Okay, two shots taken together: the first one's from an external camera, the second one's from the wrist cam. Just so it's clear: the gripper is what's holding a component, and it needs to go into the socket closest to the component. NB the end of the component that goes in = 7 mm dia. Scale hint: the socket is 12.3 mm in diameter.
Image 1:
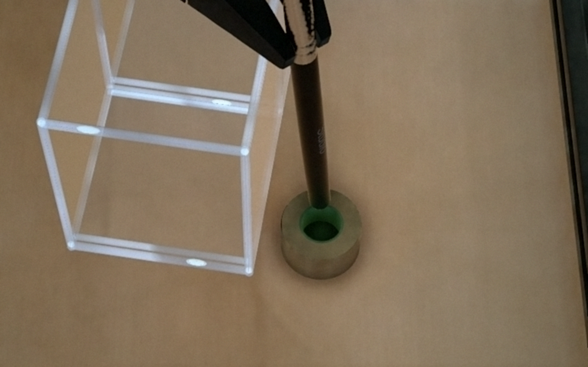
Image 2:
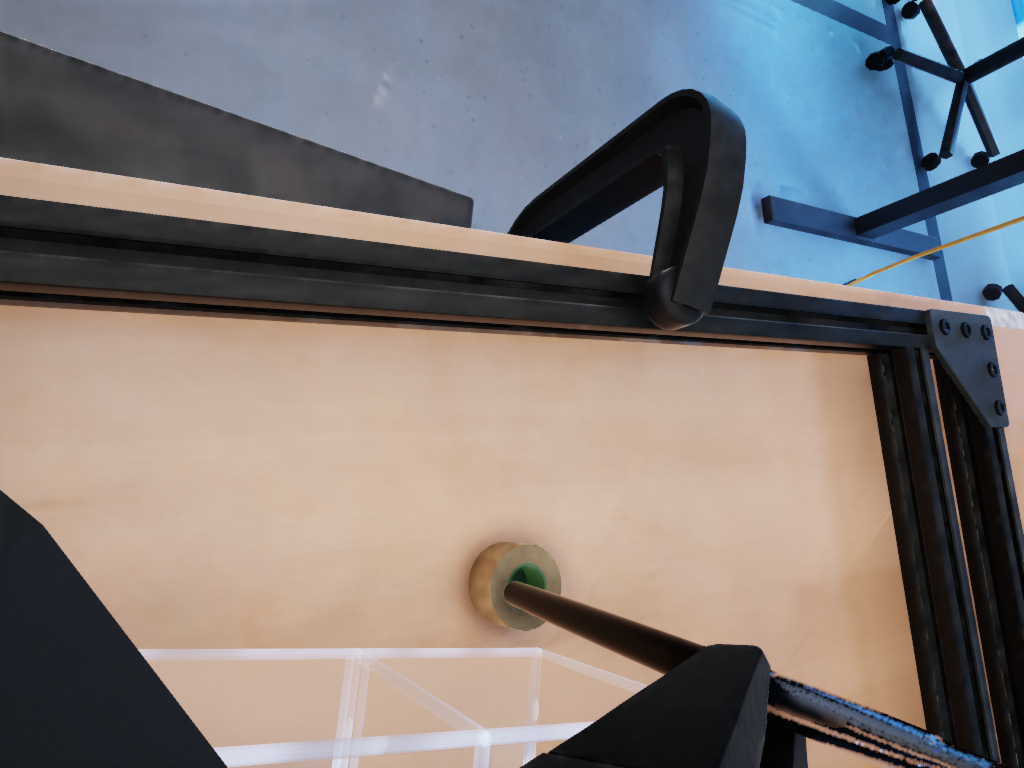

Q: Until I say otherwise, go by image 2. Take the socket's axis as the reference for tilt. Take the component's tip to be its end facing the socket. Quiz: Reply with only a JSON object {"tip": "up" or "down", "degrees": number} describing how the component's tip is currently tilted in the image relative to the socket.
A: {"tip": "up", "degrees": 5}
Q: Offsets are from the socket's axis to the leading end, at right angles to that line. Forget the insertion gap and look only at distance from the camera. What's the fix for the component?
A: Move it away from the camera.
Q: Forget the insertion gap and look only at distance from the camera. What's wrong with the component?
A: Too close to the camera.
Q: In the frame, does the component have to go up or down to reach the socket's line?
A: It has to go up in the frame.
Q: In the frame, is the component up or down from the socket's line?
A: It's down from the line in the frame.
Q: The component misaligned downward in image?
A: Yes
